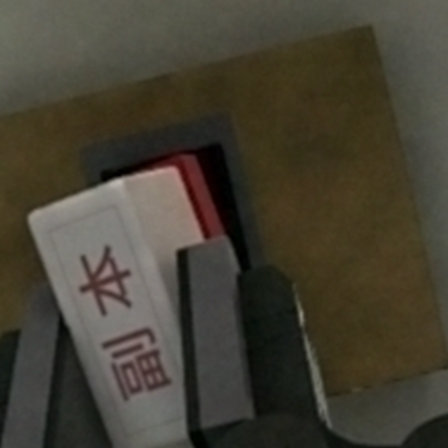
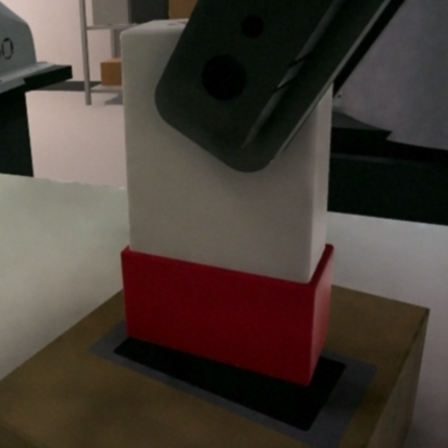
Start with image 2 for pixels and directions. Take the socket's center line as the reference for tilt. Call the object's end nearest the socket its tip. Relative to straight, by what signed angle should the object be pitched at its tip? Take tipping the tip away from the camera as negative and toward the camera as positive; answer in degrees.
+2°

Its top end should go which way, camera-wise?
Away from the camera.

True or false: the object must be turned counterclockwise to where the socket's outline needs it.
False

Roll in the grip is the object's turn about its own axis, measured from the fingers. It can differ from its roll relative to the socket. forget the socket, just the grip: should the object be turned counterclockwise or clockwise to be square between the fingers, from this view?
clockwise
